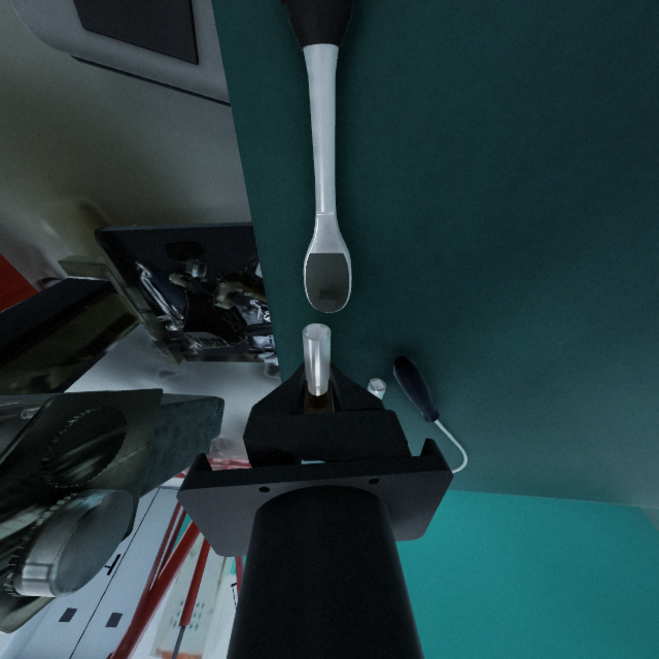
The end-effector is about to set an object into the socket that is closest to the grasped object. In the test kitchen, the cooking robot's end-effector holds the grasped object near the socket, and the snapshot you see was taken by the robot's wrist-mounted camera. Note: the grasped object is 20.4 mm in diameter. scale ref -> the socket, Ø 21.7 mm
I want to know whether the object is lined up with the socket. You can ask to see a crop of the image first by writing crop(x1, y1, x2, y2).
crop(260, 300, 380, 420)
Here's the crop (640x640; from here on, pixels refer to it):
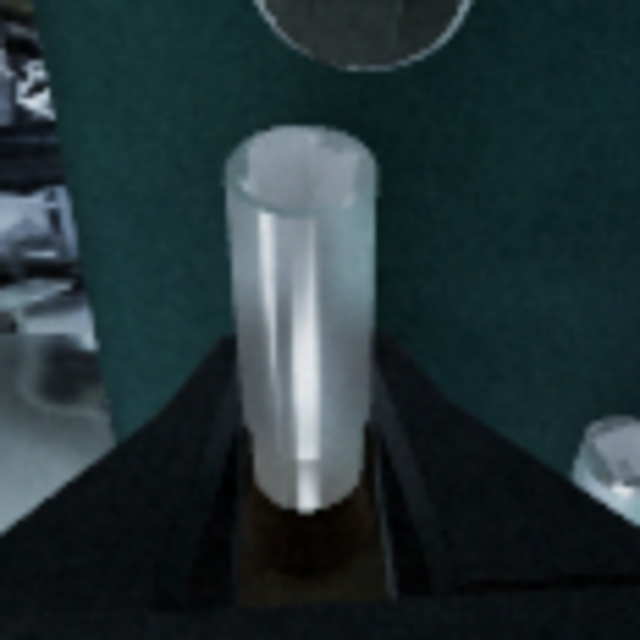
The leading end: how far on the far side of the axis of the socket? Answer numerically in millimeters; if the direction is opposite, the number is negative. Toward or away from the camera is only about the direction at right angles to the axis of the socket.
8
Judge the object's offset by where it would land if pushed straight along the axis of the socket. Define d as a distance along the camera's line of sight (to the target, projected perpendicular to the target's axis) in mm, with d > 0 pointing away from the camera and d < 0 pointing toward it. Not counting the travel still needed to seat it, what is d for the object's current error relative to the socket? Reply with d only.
8
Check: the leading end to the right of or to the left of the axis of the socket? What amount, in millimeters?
0 mm
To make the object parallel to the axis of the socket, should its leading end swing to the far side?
yes
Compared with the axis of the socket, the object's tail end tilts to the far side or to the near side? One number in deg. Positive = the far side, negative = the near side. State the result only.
5
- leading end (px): (308, 468)
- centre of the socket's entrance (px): (306, 516)
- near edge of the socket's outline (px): (307, 578)
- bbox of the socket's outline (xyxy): [240, 459, 373, 578]
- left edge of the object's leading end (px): (254, 470)
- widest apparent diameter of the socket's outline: 133 px
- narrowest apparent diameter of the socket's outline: 119 px
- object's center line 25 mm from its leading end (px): (305, 367)
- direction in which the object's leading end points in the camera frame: [-0.02, 0.80, 0.60]
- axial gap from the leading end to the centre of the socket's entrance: 1 mm
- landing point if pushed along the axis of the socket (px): (308, 472)
